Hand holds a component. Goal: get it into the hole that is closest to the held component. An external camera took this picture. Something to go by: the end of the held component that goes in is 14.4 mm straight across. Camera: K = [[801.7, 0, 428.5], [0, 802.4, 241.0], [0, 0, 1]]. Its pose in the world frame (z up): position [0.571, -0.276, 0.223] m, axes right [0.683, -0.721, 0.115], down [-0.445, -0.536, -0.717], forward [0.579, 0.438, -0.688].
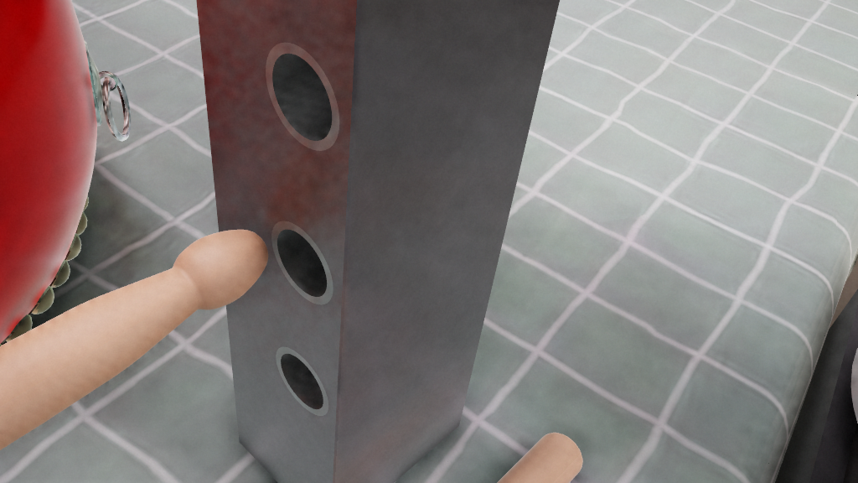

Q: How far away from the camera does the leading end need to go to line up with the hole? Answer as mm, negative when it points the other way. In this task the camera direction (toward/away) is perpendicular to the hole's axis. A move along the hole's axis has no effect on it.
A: -6
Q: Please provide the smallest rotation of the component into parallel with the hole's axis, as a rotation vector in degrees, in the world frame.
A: [0, 1, -1]
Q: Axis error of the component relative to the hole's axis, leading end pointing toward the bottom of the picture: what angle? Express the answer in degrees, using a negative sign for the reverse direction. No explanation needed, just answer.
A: -1
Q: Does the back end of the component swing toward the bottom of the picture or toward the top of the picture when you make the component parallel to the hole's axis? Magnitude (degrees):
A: up, 1°
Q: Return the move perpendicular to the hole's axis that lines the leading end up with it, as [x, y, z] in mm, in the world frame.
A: [0.0, -9.5, -0.3]
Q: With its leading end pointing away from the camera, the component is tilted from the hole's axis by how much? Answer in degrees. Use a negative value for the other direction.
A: 0
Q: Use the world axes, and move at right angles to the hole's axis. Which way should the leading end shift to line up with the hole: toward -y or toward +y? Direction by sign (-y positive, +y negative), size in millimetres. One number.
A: 10
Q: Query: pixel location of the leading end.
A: (261,244)
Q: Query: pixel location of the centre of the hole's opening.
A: (301,263)
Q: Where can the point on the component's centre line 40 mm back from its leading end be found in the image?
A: (85,346)
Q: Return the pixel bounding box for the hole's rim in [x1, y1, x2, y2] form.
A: [277, 229, 326, 296]
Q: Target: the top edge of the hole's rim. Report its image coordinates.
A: (282,230)
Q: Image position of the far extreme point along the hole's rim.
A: (286,271)
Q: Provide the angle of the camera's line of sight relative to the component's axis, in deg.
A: 65°
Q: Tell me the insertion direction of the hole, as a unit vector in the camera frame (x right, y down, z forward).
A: [0.68, -0.45, 0.58]
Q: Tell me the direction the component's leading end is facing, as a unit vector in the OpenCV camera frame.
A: [0.67, -0.46, 0.58]
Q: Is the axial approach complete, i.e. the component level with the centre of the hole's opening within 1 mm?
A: no
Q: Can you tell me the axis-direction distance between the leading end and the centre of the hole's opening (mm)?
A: 3 mm
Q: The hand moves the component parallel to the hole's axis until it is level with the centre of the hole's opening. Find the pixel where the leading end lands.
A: (272,237)
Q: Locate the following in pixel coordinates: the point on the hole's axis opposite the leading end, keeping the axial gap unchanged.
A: (290,270)
